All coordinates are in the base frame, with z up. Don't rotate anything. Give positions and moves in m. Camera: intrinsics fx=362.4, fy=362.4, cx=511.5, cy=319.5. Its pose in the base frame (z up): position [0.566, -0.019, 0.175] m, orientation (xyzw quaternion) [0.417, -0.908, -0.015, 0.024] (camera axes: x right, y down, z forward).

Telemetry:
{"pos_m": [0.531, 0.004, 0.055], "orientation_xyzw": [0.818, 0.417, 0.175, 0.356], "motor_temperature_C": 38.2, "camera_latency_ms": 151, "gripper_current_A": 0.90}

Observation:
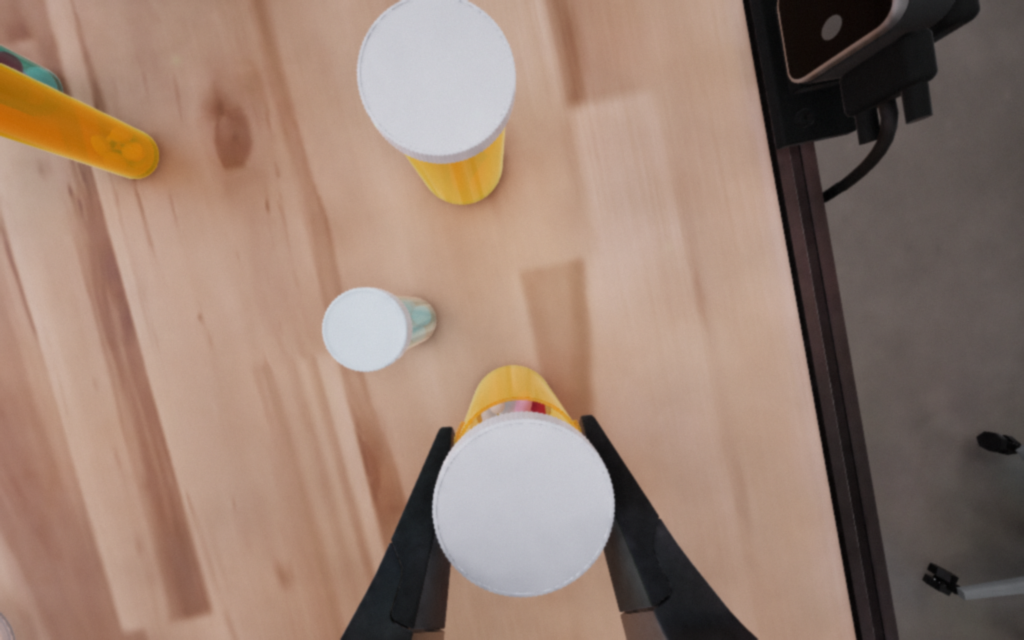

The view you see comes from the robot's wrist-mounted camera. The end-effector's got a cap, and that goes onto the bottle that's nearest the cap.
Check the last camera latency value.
151 ms

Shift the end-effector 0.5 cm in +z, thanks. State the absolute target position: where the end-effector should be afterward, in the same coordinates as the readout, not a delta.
[0.531, 0.004, 0.060]

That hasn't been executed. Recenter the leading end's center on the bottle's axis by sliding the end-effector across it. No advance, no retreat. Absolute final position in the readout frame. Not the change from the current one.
[0.532, 0.003, 0.055]
